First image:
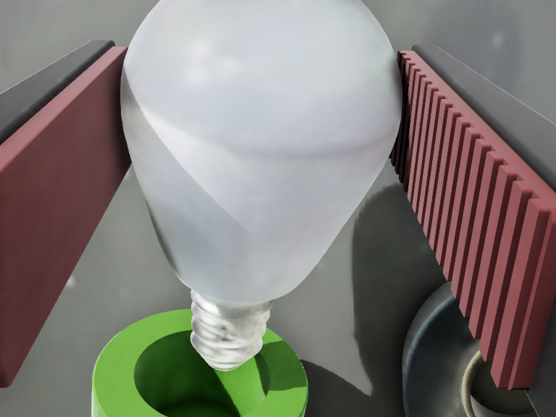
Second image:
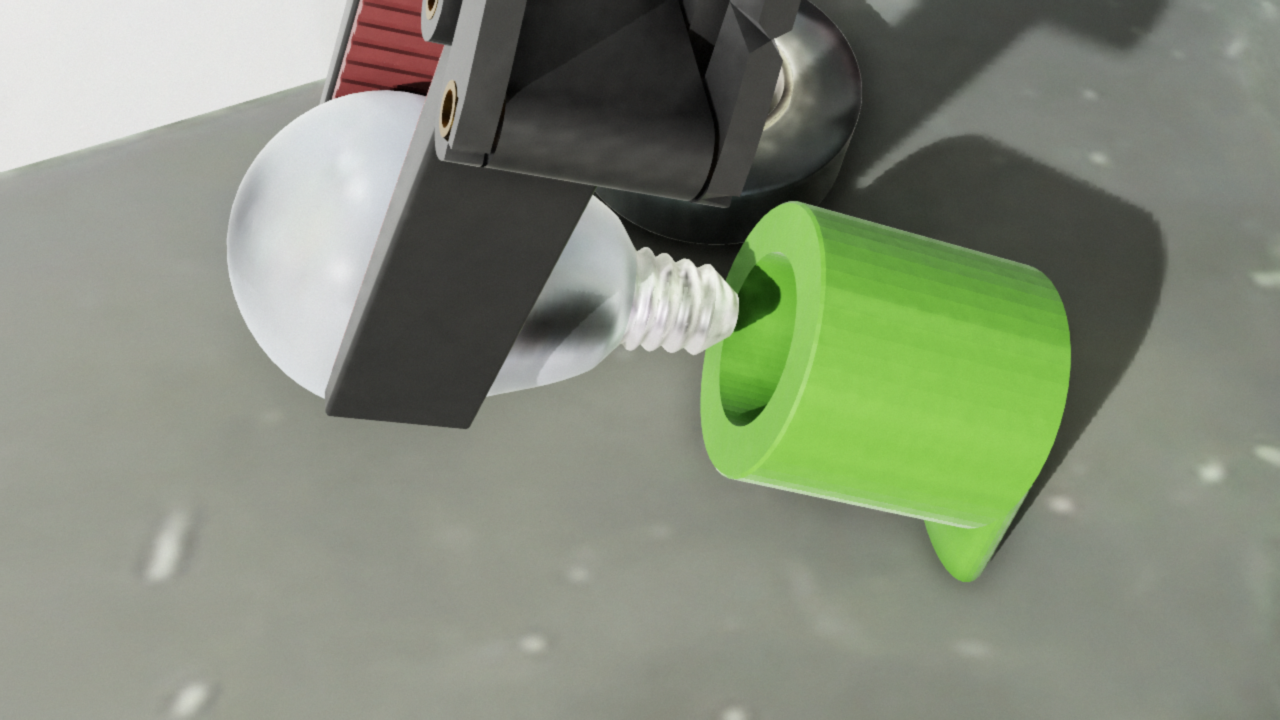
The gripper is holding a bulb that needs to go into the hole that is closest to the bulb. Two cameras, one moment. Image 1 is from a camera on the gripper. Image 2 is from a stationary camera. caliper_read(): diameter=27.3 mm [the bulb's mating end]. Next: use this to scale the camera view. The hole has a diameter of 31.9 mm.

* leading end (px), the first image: [223, 364]
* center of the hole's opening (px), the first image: [203, 372]
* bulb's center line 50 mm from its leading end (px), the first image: [251, 159]
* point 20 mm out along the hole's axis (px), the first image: [212, 303]
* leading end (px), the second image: [737, 315]
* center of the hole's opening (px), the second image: [756, 338]
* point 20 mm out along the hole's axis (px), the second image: [650, 312]
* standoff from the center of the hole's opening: 3 mm
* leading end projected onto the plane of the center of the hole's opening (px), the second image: [754, 320]
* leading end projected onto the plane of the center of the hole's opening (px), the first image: [221, 375]

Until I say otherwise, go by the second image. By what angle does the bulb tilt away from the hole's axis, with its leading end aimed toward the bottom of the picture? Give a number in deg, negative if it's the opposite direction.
-3.5

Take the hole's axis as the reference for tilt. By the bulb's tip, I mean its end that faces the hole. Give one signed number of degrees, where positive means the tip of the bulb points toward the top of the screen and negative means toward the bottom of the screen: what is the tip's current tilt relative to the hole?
3.5

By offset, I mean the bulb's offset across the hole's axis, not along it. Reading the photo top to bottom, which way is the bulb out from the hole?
Toward the top

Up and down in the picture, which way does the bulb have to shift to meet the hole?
Down

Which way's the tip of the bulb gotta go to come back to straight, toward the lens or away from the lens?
Away

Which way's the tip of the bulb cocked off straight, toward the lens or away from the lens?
Toward

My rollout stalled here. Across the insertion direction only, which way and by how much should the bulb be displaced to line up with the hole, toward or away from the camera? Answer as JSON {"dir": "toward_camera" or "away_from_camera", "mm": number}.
{"dir": "toward_camera", "mm": 3}

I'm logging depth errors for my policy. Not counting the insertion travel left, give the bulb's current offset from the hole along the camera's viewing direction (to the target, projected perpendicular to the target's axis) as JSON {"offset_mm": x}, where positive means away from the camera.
{"offset_mm": 3}

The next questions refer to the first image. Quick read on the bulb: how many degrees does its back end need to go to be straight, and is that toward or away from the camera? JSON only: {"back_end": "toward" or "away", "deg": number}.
{"back_end": "toward", "deg": 4.8}
